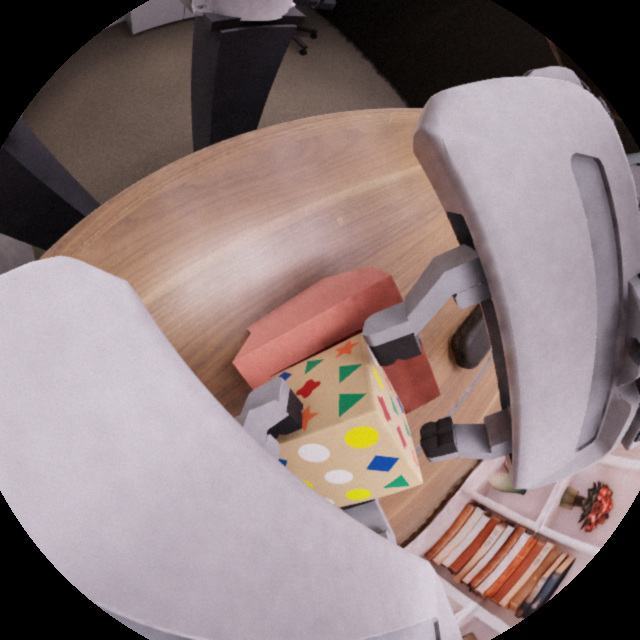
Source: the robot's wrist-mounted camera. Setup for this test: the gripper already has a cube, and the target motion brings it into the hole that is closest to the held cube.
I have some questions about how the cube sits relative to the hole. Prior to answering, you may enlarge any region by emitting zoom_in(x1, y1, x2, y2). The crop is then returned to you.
zoom_in(210, 230, 450, 470)
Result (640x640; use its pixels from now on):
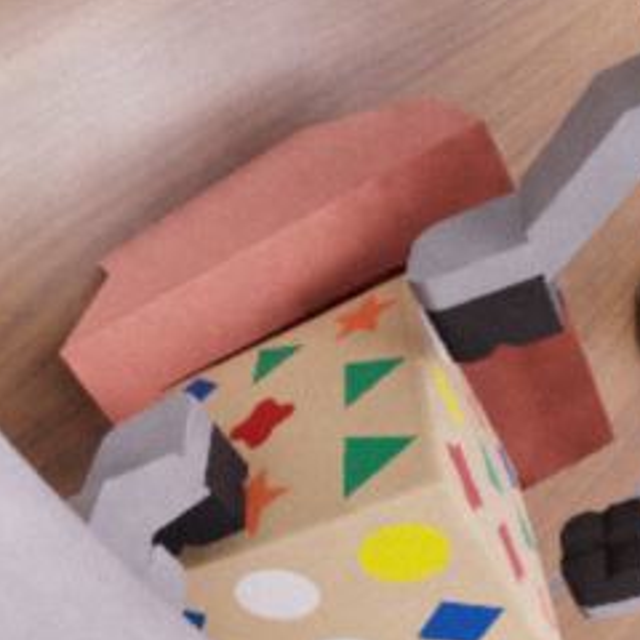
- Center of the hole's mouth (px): [343, 430]
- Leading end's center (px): [346, 432]
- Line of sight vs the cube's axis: 39°
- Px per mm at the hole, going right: 4.5
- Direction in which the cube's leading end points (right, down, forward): [0.07, -0.38, 0.92]
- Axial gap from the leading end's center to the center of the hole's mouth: 4 mm
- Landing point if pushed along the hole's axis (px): [344, 421]
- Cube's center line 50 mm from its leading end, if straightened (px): [374, 609]

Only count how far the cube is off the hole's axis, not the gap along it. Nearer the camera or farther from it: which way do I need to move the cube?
Farther from it.

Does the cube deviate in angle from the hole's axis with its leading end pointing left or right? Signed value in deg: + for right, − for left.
6

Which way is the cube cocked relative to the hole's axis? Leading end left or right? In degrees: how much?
Right, 6°

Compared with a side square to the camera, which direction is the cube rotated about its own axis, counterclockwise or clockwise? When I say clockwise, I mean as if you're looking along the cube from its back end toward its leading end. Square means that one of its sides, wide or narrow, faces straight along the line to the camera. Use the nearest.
Counterclockwise

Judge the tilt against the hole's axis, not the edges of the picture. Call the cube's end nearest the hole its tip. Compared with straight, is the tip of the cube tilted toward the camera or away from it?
The tip is tilted 4° toward the camera.

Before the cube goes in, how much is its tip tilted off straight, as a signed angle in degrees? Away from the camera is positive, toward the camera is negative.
-4°
